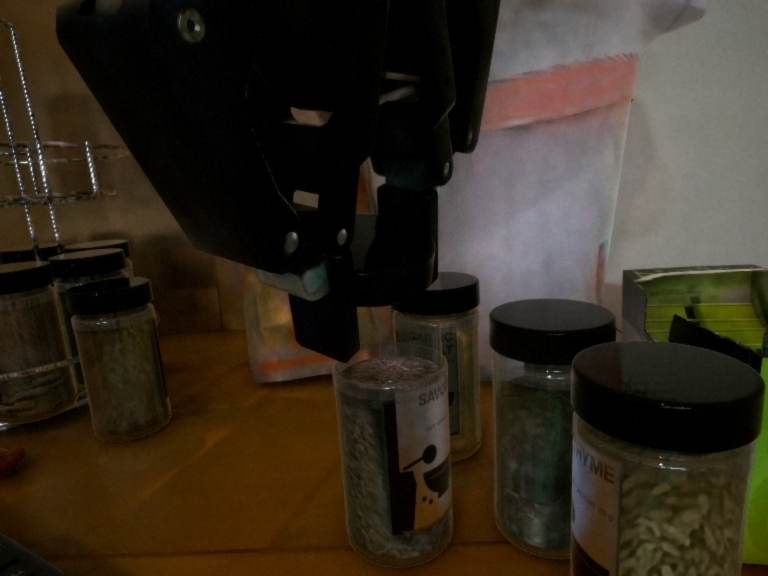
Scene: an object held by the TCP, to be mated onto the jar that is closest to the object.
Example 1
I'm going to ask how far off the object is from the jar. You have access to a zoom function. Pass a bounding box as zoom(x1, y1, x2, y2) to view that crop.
zoom(270, 190, 530, 450)
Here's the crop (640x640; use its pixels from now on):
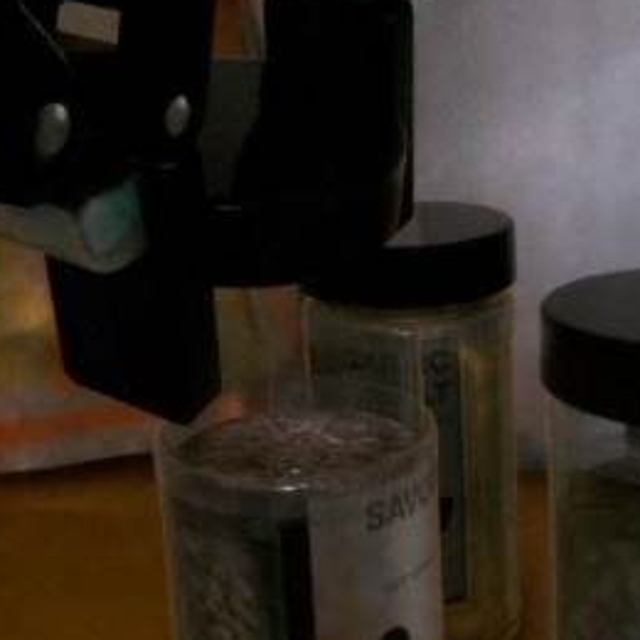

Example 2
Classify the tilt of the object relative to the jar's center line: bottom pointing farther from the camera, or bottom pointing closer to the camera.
farther

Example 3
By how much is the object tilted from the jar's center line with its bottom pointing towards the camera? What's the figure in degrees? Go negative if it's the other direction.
-18

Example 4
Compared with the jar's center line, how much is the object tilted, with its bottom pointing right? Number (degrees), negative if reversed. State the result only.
-6

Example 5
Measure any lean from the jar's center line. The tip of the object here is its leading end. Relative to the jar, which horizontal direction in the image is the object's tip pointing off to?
Left

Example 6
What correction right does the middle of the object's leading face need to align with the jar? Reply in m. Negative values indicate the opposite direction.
+0.0063

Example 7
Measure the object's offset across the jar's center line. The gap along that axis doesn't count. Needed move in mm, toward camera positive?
-12.8 mm

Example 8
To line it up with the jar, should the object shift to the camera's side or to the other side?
the other side

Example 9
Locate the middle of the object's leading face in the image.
(236,200)

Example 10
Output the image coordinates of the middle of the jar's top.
(294,420)

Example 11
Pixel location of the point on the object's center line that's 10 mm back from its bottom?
(238,135)

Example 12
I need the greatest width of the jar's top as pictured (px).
282

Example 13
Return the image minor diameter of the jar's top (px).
102

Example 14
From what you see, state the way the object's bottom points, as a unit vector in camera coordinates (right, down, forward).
[-0.05, 0.85, 0.52]

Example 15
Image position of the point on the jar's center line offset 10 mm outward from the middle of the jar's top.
(290,359)

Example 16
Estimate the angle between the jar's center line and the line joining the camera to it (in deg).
69

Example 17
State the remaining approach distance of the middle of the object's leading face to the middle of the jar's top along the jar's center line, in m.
0.0377 m

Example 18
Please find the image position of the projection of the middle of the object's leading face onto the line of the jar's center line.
(278,180)

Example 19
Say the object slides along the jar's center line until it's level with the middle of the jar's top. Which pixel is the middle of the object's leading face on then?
(254,455)
